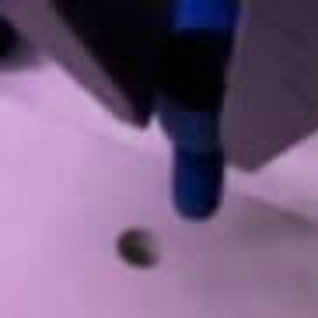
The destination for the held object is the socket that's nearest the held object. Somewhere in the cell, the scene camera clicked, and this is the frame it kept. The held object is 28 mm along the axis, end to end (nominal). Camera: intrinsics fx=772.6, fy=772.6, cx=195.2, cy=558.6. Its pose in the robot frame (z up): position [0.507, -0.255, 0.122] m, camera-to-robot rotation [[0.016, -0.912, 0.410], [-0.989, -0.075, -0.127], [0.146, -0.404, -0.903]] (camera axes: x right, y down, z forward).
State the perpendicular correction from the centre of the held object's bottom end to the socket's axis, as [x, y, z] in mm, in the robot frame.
[-0.6, 7.9, 0.0]

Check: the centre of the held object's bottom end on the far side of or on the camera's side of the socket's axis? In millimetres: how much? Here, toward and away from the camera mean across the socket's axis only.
1 mm to the far side

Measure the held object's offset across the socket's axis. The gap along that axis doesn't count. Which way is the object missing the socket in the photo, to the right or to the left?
It's missing it to the right.

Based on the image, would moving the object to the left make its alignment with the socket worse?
No

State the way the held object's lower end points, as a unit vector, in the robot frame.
[0.27, -0.10, -0.96]

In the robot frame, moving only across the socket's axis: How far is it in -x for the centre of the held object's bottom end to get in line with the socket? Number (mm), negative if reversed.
1

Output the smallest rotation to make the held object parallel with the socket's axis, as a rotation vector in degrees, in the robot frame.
[6, 16, 0]

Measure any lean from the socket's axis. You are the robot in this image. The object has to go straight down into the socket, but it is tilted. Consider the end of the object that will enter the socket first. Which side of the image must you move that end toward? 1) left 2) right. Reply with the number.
1

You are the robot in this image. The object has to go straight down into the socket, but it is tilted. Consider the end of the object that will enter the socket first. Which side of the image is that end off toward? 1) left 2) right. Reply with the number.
2

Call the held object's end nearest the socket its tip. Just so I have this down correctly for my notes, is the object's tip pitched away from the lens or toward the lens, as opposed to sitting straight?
Away
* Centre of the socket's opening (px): (142, 247)
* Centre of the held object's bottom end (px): (196, 198)
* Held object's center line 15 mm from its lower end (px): (200, 136)
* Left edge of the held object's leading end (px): (171, 195)
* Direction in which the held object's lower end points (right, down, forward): [-0.04, 0.15, 0.99]
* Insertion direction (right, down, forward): [-0.15, 0.40, 0.90]
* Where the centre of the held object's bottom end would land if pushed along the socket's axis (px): (187, 250)
